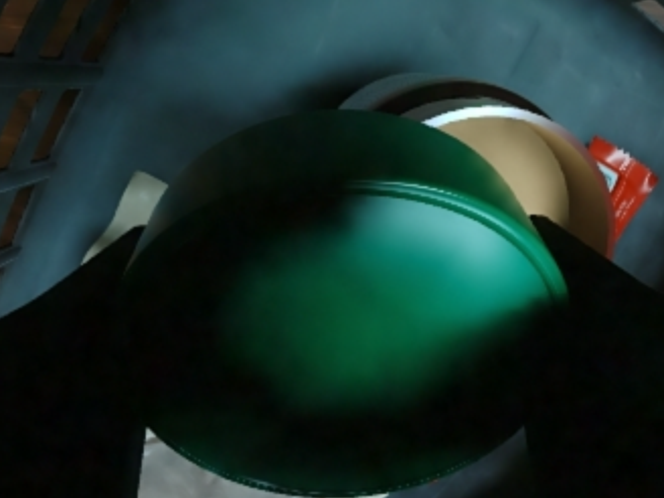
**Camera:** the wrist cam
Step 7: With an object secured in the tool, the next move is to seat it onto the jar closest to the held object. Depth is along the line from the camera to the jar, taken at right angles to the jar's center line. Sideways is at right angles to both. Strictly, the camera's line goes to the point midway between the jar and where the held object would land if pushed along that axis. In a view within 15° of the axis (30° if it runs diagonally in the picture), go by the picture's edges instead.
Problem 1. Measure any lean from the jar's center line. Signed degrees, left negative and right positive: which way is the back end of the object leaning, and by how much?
-5°
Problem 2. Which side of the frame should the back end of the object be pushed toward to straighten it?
Right
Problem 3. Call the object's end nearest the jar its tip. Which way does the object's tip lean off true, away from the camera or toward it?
Toward
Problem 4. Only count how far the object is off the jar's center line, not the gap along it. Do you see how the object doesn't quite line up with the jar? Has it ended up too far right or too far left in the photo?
It's ended up too far left.
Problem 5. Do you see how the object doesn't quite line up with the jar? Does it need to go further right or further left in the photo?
It needs to go further right.
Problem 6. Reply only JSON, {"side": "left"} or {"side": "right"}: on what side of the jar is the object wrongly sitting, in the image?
{"side": "left"}
